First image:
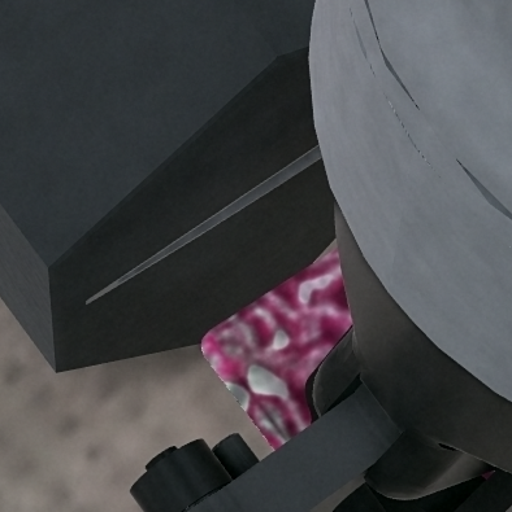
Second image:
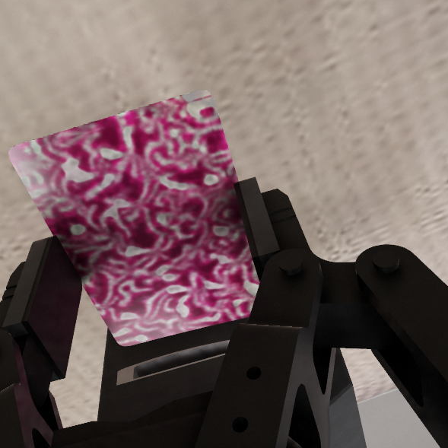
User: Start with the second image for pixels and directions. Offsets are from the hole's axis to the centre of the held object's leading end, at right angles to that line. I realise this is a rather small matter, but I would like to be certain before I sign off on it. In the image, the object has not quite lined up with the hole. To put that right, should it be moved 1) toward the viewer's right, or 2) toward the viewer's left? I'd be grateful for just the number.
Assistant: 1
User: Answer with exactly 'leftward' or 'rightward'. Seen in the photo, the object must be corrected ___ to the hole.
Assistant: rightward
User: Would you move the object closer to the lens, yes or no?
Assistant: No
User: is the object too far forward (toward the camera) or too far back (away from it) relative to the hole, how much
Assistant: too far forward, 3.4 mm
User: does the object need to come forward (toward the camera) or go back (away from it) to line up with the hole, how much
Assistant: back, 3.4 mm
